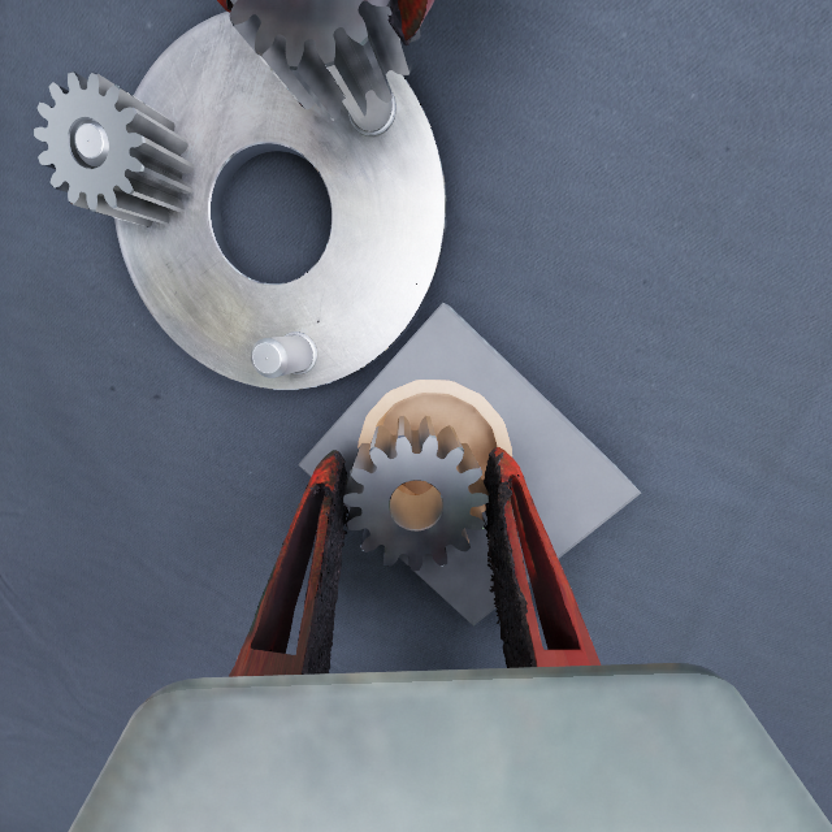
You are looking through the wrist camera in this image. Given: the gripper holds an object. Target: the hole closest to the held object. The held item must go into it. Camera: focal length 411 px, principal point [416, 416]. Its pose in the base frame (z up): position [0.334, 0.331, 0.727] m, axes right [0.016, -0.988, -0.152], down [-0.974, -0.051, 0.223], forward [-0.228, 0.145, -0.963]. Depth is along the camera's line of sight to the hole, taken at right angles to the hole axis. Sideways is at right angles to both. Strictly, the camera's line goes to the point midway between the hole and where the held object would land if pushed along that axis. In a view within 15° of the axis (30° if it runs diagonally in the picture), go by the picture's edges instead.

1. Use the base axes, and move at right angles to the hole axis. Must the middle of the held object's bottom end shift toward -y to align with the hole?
yes

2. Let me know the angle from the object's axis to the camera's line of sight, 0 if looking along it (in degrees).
21

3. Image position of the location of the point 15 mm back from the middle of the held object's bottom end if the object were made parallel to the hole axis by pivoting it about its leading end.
[406, 491]

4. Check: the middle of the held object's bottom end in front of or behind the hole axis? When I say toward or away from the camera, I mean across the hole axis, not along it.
behind

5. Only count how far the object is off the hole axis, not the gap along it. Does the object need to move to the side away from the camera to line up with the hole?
No

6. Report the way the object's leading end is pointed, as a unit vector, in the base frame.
[-0.01, 0.18, -0.98]

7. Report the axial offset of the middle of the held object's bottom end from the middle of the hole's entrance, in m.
0.0101

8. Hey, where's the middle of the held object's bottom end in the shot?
[414, 474]

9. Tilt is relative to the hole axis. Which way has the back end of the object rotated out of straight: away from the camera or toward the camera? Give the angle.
Toward the camera, 4°

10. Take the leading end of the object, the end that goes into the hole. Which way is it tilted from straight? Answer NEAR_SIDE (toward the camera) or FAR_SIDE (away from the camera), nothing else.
FAR_SIDE

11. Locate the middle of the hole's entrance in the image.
[433, 455]

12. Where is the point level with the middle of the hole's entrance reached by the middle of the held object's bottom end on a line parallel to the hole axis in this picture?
[418, 464]

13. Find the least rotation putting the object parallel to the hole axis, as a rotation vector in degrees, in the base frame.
[-10, 0, 0]

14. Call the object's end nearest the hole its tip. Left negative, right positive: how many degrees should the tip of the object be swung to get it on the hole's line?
10°

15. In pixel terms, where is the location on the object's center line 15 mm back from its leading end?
[415, 491]
